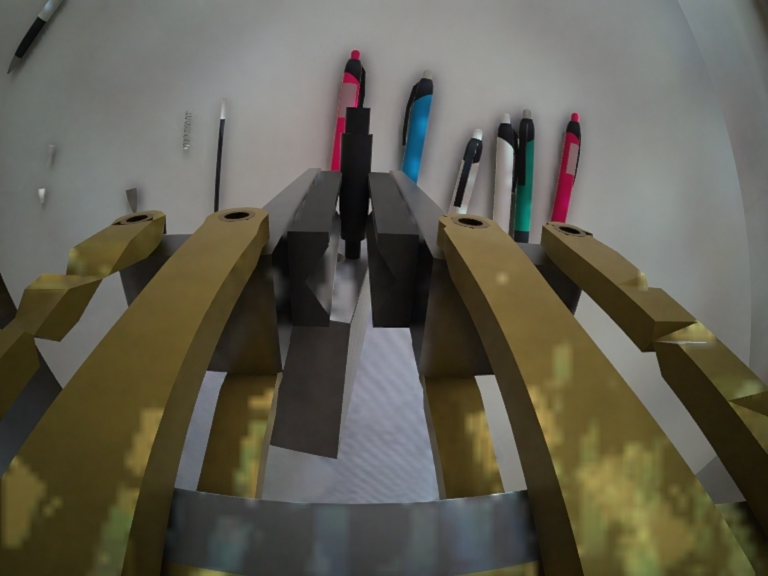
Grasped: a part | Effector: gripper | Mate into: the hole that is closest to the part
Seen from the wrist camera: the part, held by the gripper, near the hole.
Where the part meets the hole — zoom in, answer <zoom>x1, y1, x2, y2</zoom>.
<zoom>250, 140, 410, 300</zoom>
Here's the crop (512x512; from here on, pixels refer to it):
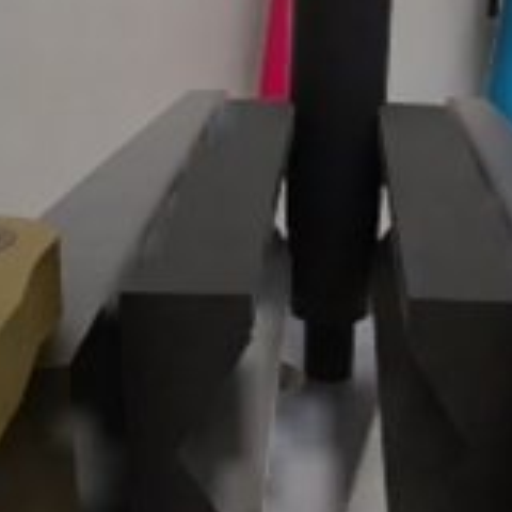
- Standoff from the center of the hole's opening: 0.8 mm
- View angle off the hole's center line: 68°
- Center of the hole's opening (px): (250, 373)
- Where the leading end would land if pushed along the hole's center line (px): (327, 379)
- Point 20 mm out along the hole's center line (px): (265, 205)
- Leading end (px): (328, 373)
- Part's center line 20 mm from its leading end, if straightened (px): (348, 206)
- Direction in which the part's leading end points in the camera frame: [-0.06, 0.89, 0.44]
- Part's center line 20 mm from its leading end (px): (333, 205)

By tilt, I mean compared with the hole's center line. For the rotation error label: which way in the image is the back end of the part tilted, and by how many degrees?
Left, 5°

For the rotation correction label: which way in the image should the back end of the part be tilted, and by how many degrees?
Right, 5°

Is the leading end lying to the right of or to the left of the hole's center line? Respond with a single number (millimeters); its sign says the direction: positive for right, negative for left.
9.0

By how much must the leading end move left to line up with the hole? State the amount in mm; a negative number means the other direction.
9.0
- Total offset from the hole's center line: 9.0 mm
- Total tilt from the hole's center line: 5°
